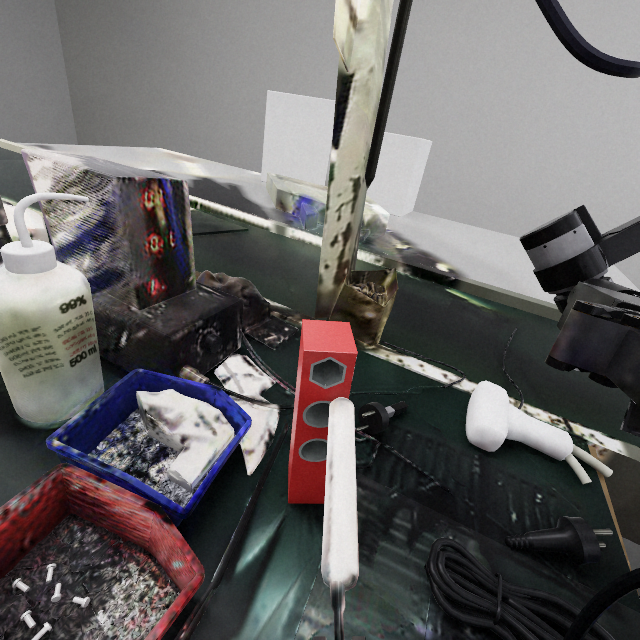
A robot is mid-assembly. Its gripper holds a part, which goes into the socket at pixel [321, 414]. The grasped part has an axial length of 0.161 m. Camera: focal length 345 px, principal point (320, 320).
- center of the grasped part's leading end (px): (341, 404)
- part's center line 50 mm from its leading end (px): (341, 468)
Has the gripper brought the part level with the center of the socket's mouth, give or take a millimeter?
yes
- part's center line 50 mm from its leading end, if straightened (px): (352, 466)
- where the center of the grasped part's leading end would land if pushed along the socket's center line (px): (341, 403)
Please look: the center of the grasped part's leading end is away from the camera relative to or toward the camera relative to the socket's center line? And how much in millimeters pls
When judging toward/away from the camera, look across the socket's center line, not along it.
toward, 8.4 mm
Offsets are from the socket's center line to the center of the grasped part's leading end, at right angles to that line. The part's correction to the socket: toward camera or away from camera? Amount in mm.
Away from camera, 8.4 mm.
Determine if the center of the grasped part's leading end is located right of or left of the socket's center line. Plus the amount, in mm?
right, 14.8 mm
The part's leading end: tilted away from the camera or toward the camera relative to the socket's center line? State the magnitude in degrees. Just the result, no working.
toward, 1°
